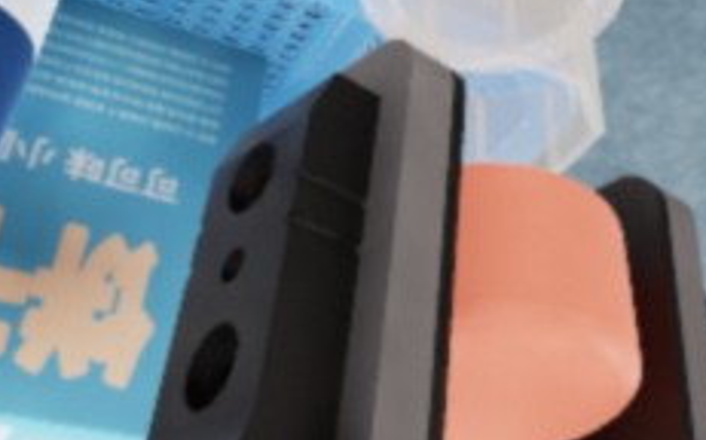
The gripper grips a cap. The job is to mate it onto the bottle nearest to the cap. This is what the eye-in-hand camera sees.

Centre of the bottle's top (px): (495, 127)
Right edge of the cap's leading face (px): (619, 231)
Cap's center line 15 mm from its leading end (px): (484, 382)
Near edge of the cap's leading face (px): (475, 154)
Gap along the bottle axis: 12 mm
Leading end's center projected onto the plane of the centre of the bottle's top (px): (476, 145)
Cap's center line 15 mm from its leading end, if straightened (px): (481, 383)

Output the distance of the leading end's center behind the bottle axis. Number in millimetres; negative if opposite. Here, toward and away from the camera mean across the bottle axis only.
3
